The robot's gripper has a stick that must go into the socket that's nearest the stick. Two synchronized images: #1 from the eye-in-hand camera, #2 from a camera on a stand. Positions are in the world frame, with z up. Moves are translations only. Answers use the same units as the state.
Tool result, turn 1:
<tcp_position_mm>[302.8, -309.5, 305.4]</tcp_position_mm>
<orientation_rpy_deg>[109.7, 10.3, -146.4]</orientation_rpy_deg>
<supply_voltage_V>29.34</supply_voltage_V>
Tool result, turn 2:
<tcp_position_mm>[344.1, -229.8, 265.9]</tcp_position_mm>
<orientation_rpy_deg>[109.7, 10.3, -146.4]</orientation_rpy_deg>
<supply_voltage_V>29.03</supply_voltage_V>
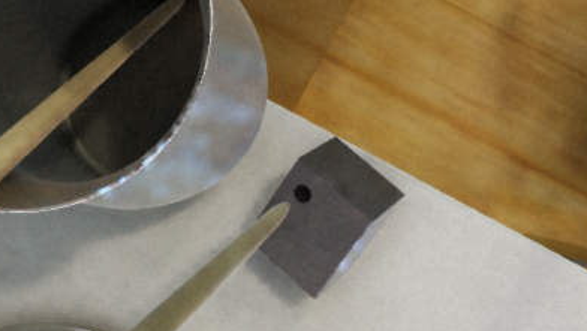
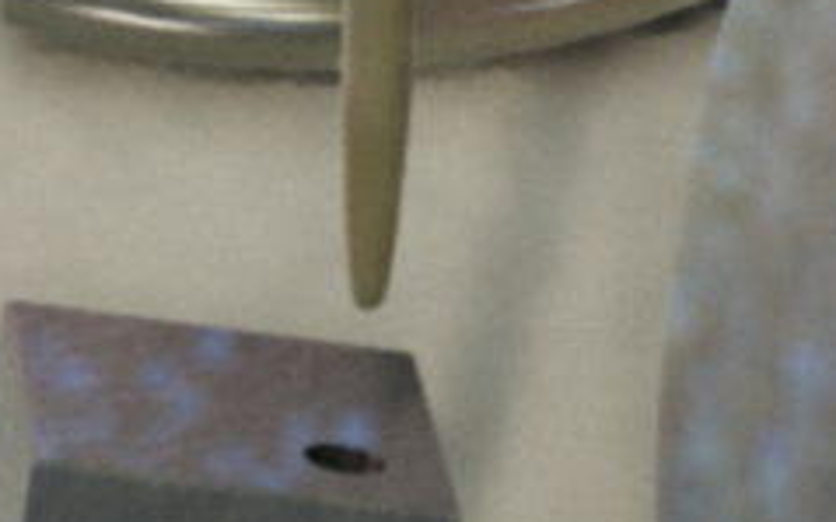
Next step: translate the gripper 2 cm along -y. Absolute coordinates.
[344.1, -249.8, 265.9]
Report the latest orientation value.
[109.7, 10.3, -146.4]
